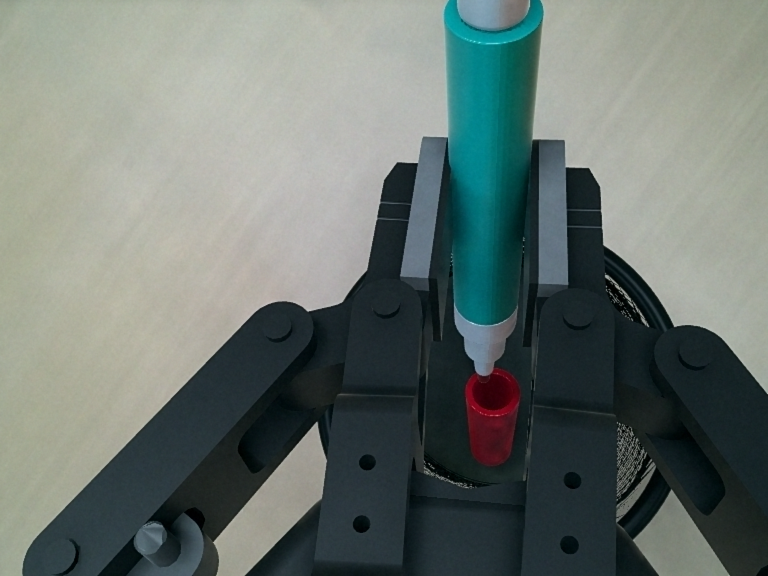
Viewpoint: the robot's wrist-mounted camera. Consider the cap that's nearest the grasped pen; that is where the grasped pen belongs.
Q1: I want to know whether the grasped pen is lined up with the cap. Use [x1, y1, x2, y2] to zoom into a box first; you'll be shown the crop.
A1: [410, 320, 560, 470]
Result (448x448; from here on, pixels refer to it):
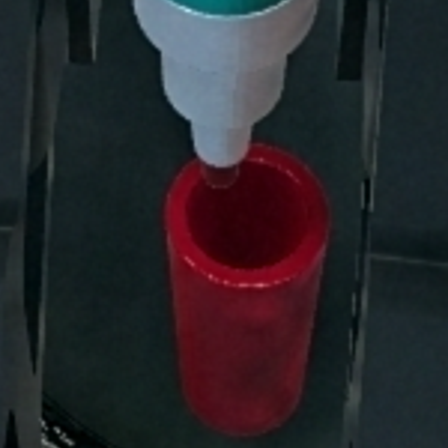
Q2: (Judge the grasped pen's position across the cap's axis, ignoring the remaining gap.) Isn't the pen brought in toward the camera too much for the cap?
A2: Yes
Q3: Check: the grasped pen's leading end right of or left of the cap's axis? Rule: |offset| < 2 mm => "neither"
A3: Left
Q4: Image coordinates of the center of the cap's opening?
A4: (247, 213)
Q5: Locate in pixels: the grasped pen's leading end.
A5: (220, 177)
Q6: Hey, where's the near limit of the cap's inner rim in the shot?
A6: (246, 268)
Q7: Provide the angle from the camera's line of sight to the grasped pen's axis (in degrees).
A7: 27
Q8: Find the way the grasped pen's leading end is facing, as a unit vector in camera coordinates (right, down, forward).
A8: [0.09, 0.56, 0.83]
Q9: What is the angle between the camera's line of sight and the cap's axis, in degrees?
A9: 27
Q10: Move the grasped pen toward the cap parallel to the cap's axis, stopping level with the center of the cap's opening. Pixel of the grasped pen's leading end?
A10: (219, 228)
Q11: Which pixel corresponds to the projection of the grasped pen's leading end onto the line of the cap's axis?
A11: (249, 162)
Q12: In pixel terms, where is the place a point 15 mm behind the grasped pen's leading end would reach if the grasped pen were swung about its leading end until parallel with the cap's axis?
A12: (221, 101)
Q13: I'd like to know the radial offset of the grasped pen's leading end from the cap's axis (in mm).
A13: 3.3
